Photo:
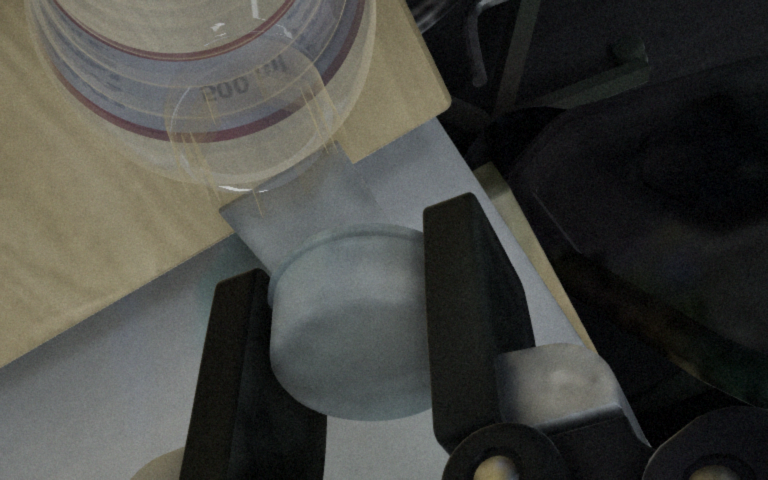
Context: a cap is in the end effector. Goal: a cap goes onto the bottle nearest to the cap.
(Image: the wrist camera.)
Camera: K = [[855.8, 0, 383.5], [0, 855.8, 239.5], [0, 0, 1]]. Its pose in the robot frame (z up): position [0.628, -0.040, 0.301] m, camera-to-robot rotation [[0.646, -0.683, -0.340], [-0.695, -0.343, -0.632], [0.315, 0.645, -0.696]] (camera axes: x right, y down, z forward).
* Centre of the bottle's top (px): [266, 161]
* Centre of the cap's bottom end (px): [371, 297]
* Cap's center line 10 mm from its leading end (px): [371, 353]
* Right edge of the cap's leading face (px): [473, 279]
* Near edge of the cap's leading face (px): [345, 223]
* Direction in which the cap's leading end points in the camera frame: [-0.01, -0.69, 0.72]
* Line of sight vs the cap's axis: 47 deg
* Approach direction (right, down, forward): [-0.32, -0.64, 0.70]
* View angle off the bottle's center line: 38 deg
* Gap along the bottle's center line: 21.1 mm
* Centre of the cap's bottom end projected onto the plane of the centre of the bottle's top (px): [331, 205]
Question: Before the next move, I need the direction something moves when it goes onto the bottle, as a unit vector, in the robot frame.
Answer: [0.00, 0.00, -1.00]
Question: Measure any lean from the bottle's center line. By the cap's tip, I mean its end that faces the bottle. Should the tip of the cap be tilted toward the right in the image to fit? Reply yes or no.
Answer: no
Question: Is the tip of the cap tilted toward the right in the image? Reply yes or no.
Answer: yes
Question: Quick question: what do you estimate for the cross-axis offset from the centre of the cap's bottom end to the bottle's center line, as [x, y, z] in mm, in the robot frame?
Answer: [1.8, 14.5, 0.0]
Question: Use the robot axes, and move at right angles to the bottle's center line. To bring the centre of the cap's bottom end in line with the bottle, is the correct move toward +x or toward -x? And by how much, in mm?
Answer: +x, 1.8 mm
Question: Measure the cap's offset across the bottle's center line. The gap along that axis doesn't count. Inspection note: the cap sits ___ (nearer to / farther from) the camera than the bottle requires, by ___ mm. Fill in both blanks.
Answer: Farther from, 13.0 mm
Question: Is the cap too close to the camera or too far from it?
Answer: Too far
